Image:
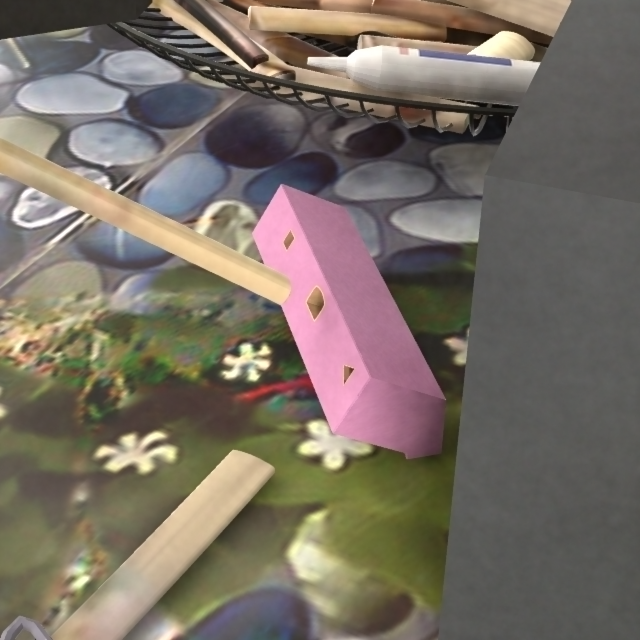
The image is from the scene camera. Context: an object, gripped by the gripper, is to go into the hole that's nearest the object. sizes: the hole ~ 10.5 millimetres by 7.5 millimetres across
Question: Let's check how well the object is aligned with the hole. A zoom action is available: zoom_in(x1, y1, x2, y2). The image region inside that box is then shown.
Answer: zoom_in(130, 160, 360, 390)
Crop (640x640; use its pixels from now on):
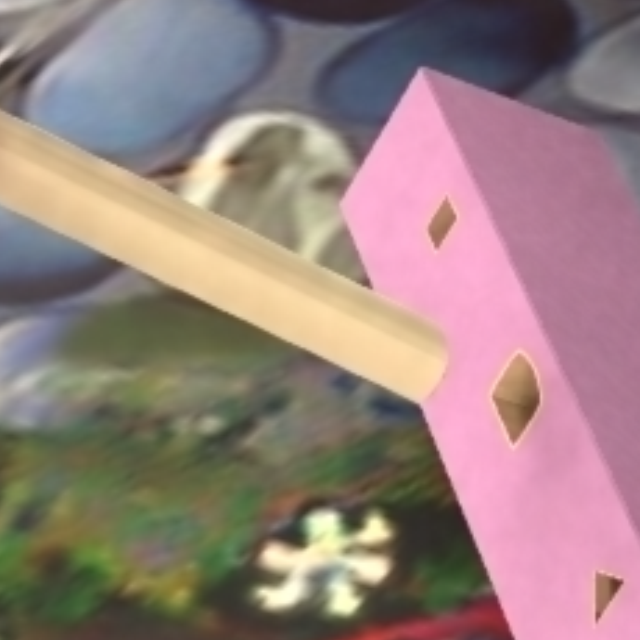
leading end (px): (434, 362)
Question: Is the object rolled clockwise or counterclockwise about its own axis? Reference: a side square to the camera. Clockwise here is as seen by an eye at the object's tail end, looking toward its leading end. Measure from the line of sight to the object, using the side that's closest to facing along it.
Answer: clockwise
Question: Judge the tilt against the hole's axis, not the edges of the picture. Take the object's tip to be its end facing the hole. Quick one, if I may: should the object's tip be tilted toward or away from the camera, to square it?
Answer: Away
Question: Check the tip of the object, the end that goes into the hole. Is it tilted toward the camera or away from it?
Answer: Toward the camera
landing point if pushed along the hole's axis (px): (527, 392)
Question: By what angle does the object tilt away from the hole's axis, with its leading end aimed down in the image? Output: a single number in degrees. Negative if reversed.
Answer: 7
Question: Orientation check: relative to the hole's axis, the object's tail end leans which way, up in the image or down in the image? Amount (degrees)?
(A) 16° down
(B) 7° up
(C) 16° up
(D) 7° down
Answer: B
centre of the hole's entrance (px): (517, 395)
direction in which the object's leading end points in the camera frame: [0.81, 0.38, 0.44]
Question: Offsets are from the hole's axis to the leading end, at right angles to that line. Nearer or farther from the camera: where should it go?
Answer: farther
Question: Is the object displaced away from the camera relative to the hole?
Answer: No
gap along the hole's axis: 12.6 mm
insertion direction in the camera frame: [0.83, 0.27, 0.48]
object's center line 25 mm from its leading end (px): (244, 272)
